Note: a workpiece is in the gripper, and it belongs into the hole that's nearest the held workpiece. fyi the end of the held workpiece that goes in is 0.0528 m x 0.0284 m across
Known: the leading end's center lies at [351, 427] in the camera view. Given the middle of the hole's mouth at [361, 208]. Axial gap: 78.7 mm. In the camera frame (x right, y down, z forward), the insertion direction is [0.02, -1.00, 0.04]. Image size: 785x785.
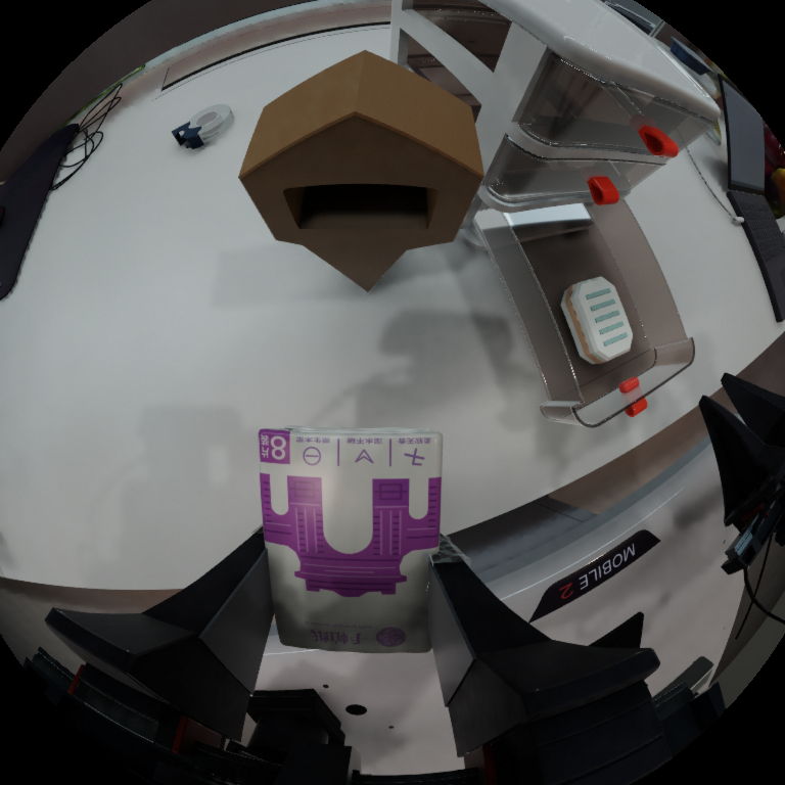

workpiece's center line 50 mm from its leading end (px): [354, 574]
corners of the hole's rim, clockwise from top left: [280, 188], [440, 187], [428, 230], [298, 229]
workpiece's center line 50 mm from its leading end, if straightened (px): [352, 573]
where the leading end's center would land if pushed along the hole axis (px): [361, 203]
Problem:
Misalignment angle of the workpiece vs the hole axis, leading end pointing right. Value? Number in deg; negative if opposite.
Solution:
-1
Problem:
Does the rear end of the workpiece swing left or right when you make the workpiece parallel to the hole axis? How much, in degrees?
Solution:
left, 1 degree
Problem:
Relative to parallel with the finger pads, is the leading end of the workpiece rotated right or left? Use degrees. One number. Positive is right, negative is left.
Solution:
0
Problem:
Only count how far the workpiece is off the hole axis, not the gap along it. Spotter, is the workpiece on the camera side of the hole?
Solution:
Yes
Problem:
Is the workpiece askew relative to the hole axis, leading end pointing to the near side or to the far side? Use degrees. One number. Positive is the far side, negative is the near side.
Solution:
1
